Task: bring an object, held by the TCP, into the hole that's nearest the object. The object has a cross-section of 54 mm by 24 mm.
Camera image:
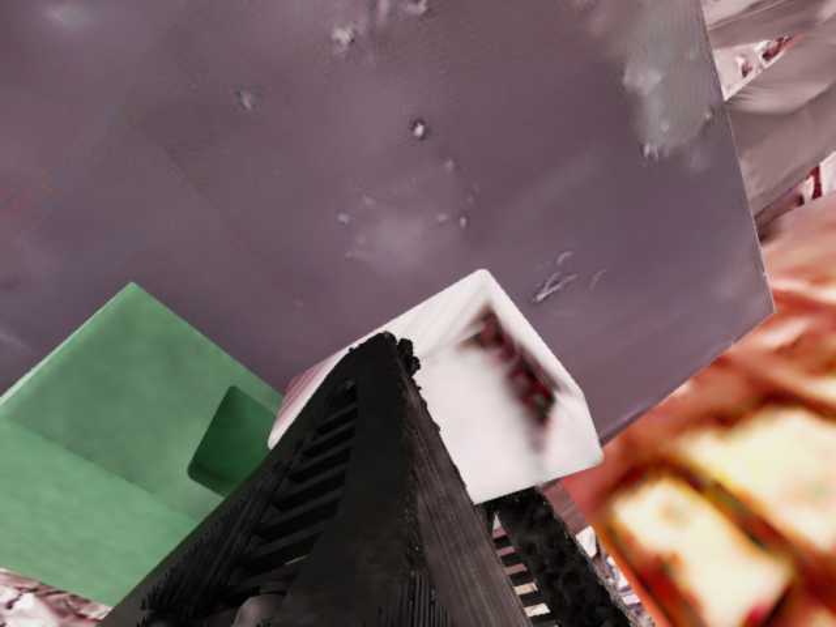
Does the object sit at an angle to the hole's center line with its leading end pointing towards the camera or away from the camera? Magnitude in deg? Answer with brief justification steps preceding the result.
If it were straight, the object would be seen about 52° from end-on
It's seen about 49° from end-on
Its tail end leans 52 - 49 = 3° towards the camera, so its leading end points away from the camera
=> 3 degrees away
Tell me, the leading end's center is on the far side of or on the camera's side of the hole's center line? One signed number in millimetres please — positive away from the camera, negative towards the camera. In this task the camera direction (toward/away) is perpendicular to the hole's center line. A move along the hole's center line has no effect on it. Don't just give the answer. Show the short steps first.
Leading end at [344, 457], hole at [296, 480]
Gap along the axis ≈ 5.3 mm
Pushed straight in, it lands at [331, 462]
Its miss has a component of 39.5 px away from the camera
Scale that way ≈ 2.44 px/mm
Offset = 39.5 / 2.44 = 16.2 mm
=> +16.2
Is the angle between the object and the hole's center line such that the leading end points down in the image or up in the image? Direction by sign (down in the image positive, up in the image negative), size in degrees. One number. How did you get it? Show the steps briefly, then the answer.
Leading end at [344, 457]
50 mm back along its center line: [484, 395]
If it were straight, that would be at [485, 391]
The difference has a component of 3.4 px down in the image
At about 3.95 px/mm, that's 3.4 / 3.95 = 0.9 mm
Its tail end leans asin(0.9 / 50) = 1° that way, so its leading end points up in the image
=> -1
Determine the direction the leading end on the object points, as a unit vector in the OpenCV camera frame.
[-0.79, 0.45, 0.41]
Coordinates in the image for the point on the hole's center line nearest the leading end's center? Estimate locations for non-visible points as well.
[309, 473]
